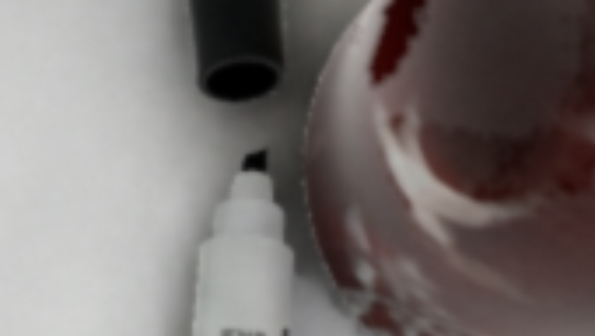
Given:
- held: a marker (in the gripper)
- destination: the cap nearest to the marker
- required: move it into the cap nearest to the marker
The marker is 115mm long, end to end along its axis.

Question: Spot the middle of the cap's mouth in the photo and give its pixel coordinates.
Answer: [241, 80]

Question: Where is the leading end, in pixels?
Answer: [258, 150]

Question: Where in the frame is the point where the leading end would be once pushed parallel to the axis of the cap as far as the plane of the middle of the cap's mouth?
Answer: [252, 75]

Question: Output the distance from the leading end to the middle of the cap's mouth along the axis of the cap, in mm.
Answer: 14

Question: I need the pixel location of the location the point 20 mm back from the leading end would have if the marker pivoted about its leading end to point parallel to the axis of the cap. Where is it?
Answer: [266, 259]

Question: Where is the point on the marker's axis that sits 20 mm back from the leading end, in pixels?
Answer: [249, 255]

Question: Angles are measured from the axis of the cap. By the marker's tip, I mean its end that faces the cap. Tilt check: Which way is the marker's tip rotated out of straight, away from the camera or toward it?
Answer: The tip is rotated 6° away from the camera.

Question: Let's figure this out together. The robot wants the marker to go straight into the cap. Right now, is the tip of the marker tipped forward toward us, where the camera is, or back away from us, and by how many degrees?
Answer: Back away from us, 6 degrees.

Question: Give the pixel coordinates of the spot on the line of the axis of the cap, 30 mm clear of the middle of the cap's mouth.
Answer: [253, 241]

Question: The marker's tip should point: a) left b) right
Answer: a

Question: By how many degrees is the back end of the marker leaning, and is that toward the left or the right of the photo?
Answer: 8°, toward the left.
